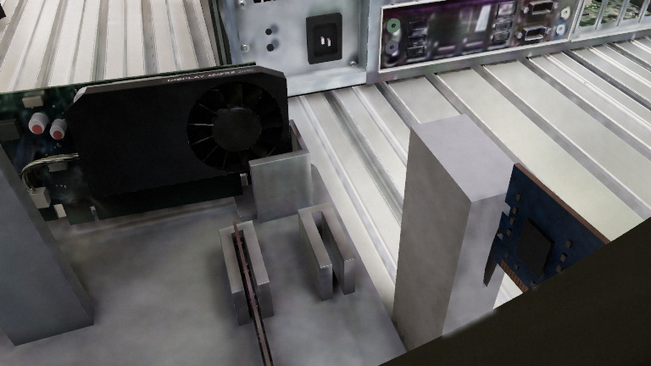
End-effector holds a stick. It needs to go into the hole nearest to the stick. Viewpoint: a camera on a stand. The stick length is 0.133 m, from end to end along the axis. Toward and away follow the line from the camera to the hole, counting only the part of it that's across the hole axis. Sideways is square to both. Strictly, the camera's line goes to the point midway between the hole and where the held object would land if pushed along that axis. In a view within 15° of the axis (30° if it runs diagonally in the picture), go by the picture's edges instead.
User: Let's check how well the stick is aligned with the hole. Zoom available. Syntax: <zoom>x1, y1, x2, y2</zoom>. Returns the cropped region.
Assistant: <zoom>311, 26, 651, 366</zoom>
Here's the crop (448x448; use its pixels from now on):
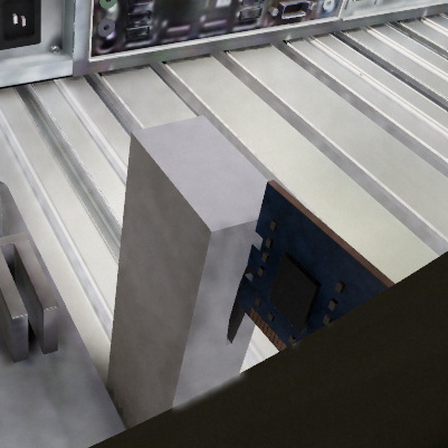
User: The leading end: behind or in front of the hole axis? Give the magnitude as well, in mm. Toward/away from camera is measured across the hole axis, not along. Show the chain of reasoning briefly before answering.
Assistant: Leading end at (254,246), hole at (241,300)
Gap along the axis ≈ 4.1 mm
Pushed straight in, it lands at (241,232)
Its miss has a component of 55.9 px toward the viewer
Scale that way ≈ 2.72 px/mm
Offset = 55.9 / 2.72 = 20.6 mm
So: in front, 20.6 mm
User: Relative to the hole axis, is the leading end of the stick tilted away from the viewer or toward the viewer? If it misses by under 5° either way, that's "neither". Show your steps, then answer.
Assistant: If it were straight, the stick would be seen about 58° from end-on
It's seen about 58° from end-on
Its tail end leans 58 - 58 = 0°
So: neither
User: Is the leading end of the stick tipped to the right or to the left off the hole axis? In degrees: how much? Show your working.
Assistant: Leading end at (254,246)
10 mm back along its center line: (290,283)
If it were straight, that would be at (287,285)
The difference has a component of 3.6 px to the right
At about 6.05 px/mm, that's 3.6 / 6.05 = 0.6 mm
Its tail end leans asin(0.6 / 10) = 3° that way, so its leading end points to the left
So: left, 3°
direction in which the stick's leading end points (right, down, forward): [-0.35, -0.58, 0.74]
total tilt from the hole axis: 3°
